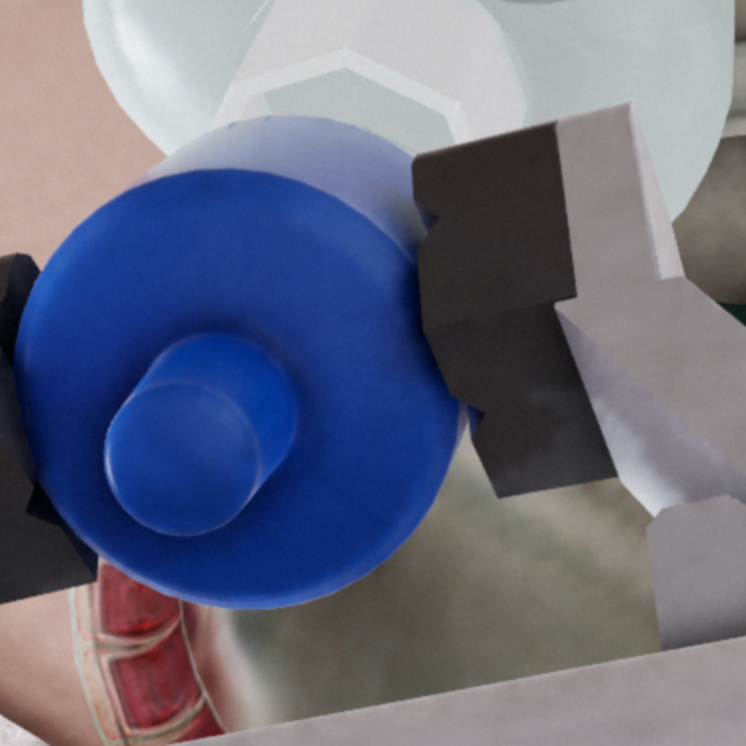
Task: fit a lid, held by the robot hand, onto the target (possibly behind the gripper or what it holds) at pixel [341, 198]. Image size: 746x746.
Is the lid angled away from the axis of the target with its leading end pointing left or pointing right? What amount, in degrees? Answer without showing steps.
5° right

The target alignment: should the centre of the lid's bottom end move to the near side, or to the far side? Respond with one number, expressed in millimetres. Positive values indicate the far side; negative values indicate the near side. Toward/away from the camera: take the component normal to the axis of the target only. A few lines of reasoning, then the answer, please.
Leading end at (297, 308), target at (341, 198)
Gap along the axis ≈ 6.6 mm
Pushed straight on, it lands at (312, 269)
Its miss has a component of 76.9 px to the far side
Scale that way ≈ 11.92 px/mm
Offset = 76.9 / 11.92 = 6.5 mm
Answer: -6.5

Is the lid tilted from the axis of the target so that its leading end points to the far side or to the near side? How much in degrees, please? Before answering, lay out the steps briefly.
If it were straight, the lid would be seen about 29° from end-on
It's seen about 17° from end-on
Its back end leans 29 - 17 = 12° to the near side, so its leading end points to the far side
Answer: 12° to the far side

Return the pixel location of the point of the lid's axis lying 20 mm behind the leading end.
(240, 381)

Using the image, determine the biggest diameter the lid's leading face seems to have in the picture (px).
399

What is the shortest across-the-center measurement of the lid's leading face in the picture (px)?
377

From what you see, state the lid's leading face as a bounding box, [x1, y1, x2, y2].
[105, 113, 494, 498]

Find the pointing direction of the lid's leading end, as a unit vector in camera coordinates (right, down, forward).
[0.19, -0.19, 0.96]

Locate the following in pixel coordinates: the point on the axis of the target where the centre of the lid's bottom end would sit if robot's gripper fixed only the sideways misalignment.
(327, 235)
